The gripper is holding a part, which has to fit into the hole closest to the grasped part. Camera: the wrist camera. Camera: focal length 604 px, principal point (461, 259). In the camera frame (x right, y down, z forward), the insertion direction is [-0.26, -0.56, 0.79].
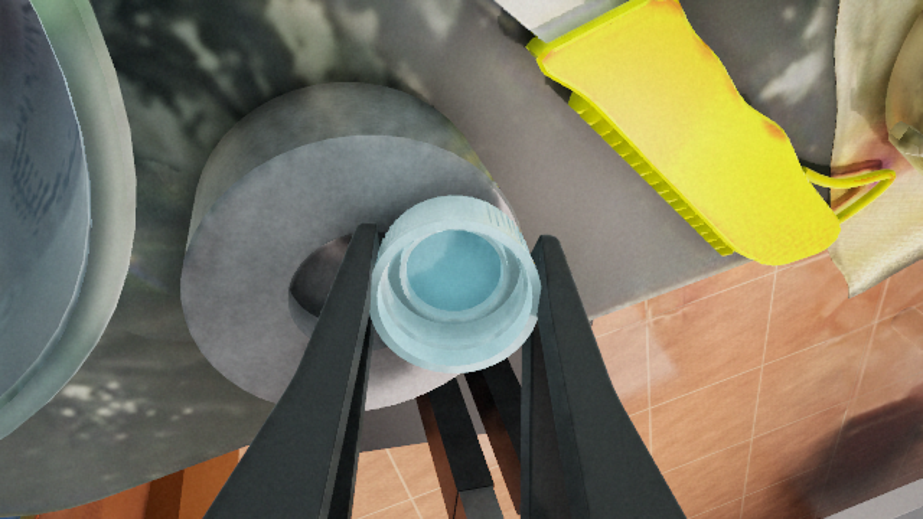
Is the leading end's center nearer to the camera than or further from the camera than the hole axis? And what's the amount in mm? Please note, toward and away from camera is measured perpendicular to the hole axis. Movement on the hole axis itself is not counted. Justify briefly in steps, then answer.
Leading end at (453, 263), hole at (366, 295)
Gap along the axis ≈ 5.8 mm
Pushed straight in, it lands at (446, 248)
Its miss has a component of 19.6 px nearer to the camera
Scale that way ≈ 3.74 px/mm
Offset = 19.6 / 3.74 = 5.2 mm
=> 5.2 mm nearer

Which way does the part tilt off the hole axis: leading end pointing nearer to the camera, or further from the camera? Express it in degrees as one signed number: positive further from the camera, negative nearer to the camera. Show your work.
Leading end at (453, 263)
10 mm back along its center line: (454, 286)
If it were straight, that would be at (466, 292)
The difference has a component of 9.0 px nearer to the camera
At about 4.01 px/mm, that's 9.0 / 4.01 = 2.2 mm
Its tail end leans asin(2.2 / 10) = 13° that way, so its leading end points further from the camera
=> 13

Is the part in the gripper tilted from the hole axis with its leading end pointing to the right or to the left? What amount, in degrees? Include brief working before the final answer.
Leading end at (453, 263)
10 mm back along its center line: (454, 286)
If it were straight, that would be at (466, 292)
The difference has a component of 10.0 px to the left
At about 5.24 px/mm, that's 10.0 / 5.24 = 1.9 mm
Its tail end leans asin(1.9 / 10) = 11° that way, so its leading end points to the right
=> 11° right
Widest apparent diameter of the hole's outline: 153 px
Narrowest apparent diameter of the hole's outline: 118 px
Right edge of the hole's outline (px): (438, 271)
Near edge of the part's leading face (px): (437, 195)
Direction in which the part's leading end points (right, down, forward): [-0.03, -0.42, 0.91]
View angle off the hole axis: 38°
